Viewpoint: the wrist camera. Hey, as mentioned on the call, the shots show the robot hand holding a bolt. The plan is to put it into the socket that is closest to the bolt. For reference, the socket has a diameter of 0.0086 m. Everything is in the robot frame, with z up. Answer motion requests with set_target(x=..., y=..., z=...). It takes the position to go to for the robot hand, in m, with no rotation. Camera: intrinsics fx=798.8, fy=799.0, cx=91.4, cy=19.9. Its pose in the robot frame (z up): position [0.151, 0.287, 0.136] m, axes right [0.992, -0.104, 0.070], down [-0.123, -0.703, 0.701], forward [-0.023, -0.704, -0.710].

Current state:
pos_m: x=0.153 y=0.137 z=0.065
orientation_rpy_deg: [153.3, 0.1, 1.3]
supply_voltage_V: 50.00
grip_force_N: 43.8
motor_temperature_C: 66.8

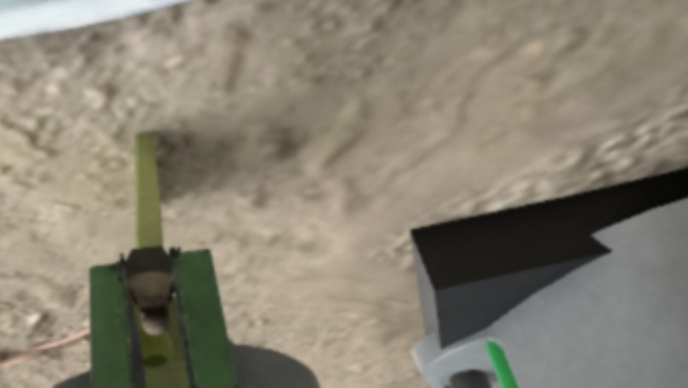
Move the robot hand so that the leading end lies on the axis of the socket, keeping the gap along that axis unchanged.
set_target(x=0.152, y=0.137, z=0.069)
